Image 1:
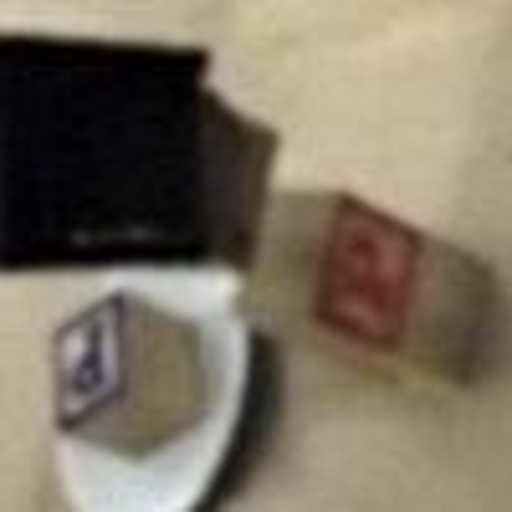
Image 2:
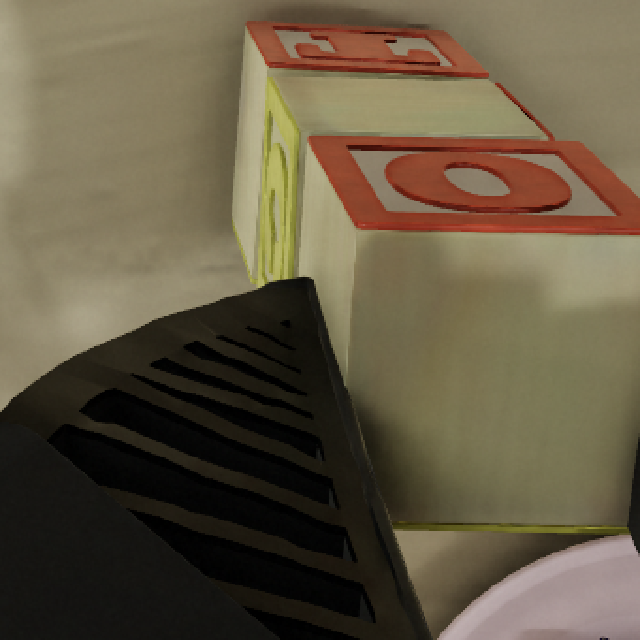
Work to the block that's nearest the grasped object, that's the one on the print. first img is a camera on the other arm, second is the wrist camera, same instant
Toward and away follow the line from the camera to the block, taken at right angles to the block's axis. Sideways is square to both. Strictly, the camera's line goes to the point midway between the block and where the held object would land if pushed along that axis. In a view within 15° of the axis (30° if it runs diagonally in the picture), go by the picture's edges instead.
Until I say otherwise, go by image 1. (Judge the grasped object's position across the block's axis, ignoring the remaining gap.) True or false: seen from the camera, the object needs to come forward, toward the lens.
True
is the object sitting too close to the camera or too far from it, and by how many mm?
too far from the camera, 3.2 mm
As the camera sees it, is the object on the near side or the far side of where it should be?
the far side
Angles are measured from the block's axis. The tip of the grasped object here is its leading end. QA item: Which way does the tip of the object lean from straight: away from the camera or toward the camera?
The tip leans 2° away from the camera.
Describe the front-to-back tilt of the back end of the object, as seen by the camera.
Leaning toward the camera
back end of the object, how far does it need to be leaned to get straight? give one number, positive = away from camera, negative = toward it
+2°
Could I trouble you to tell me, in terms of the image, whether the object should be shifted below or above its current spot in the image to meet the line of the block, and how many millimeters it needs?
Below, 3.0 mm
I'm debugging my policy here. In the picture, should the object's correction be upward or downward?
Downward
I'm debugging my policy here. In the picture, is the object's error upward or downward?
Upward
